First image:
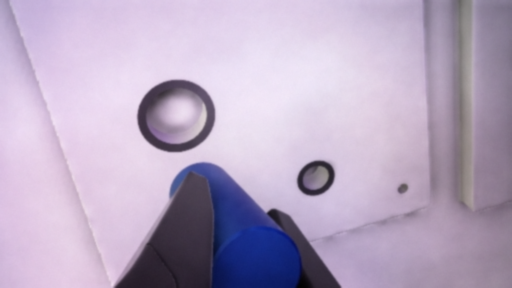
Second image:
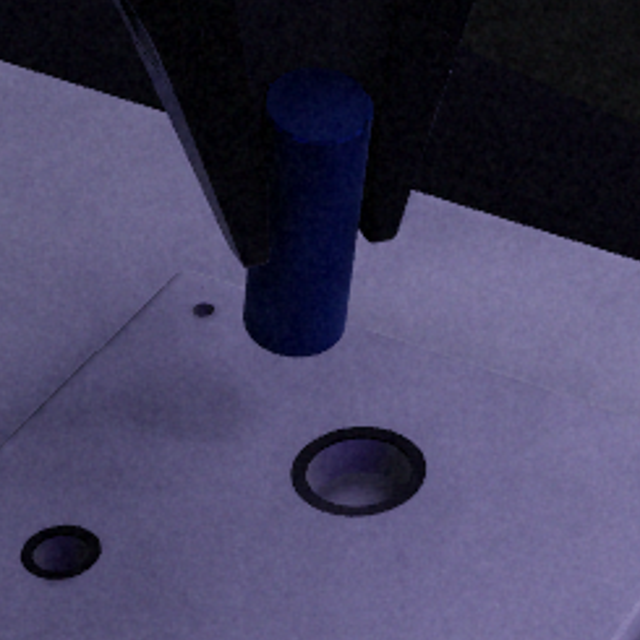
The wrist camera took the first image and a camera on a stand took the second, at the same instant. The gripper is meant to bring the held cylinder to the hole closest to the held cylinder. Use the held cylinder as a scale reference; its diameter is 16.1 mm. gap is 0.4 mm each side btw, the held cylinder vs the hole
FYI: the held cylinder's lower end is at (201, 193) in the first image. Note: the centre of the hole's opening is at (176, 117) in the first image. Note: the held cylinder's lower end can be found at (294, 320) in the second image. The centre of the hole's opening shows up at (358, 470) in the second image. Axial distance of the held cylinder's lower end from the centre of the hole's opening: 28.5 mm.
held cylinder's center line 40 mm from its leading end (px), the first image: (243, 253)
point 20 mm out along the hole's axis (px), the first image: (186, 145)
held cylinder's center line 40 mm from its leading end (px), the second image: (313, 146)
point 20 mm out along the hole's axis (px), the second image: (352, 377)
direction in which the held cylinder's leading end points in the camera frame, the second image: [-0.18, 0.66, 0.73]
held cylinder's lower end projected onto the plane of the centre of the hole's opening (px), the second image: (305, 454)
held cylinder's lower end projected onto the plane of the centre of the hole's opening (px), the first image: (186, 146)

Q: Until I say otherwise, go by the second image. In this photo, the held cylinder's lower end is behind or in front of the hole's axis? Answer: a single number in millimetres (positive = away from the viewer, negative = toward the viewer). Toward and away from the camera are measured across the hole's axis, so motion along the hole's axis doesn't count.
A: 5.0

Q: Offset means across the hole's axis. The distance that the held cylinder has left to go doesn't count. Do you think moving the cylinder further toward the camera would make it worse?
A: No

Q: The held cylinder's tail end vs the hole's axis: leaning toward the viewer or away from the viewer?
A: toward

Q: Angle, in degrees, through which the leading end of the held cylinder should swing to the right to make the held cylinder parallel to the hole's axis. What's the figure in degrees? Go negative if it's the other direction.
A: 7

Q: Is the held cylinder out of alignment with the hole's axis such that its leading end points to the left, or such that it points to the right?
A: left

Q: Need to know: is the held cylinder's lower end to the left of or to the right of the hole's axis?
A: left

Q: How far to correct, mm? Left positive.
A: -8.4 mm

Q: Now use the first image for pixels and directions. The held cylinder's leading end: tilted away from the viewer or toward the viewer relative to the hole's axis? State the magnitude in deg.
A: away, 12°

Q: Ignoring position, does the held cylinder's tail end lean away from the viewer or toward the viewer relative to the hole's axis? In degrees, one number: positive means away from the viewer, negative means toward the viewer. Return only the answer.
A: -12
